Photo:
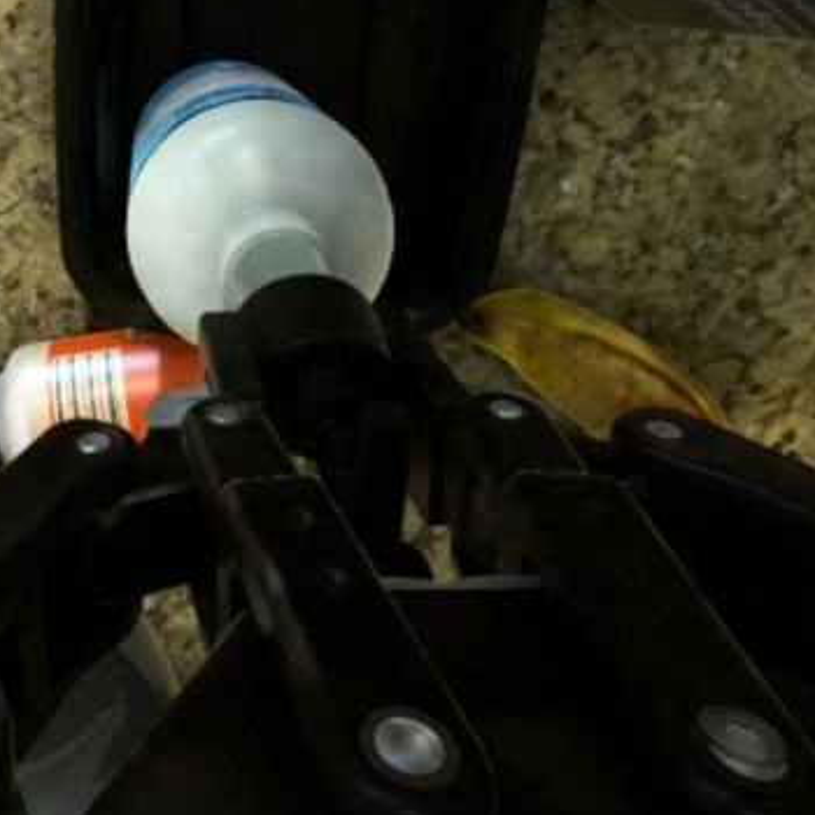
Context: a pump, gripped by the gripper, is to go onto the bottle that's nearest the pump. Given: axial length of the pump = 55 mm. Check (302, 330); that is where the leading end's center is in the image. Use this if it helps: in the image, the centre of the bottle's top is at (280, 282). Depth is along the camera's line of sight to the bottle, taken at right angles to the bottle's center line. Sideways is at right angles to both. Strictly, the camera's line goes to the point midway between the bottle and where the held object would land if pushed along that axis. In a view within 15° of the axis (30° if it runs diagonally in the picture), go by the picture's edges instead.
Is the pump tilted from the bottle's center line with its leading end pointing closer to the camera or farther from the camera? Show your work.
If it were straight, the pump would be seen about 25° from end-on
It's seen about 41° from end-on
Its back end leans 41 - 25 = 16° farther from the camera, so its leading end points closer to the camera
=> closer
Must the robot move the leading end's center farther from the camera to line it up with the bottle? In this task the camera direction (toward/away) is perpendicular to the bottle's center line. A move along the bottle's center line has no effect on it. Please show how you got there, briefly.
Leading end at (302, 330), bottle at (280, 282)
Gap along the axis ≈ 17.2 mm
Pushed straight on, it lands at (287, 298)
Its miss has a component of 17.4 px farther from the camera
Scale that way ≈ 4.5 px/mm
Offset = 17.4 / 4.5 = 3.9 mm
=> no
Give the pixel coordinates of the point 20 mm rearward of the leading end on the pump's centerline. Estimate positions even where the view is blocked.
(323, 407)
